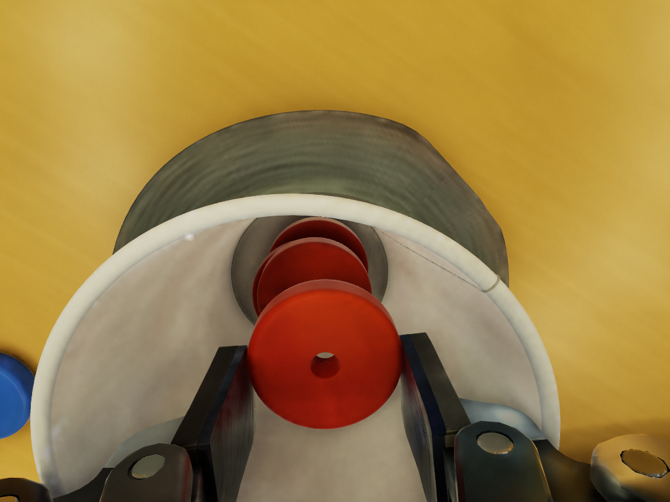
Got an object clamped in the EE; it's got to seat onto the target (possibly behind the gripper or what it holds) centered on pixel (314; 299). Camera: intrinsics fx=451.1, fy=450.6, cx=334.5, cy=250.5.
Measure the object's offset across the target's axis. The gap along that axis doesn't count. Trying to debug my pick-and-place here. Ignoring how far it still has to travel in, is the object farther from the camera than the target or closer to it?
Farther
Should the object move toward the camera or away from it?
toward
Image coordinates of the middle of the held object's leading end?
(324, 345)
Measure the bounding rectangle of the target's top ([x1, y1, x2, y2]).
[257, 244, 371, 351]
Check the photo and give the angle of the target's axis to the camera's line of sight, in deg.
21.0°
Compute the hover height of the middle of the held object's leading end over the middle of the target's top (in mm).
29.9 mm
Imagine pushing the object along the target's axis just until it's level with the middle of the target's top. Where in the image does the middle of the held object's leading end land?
(323, 302)
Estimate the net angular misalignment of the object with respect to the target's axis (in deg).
1.4°
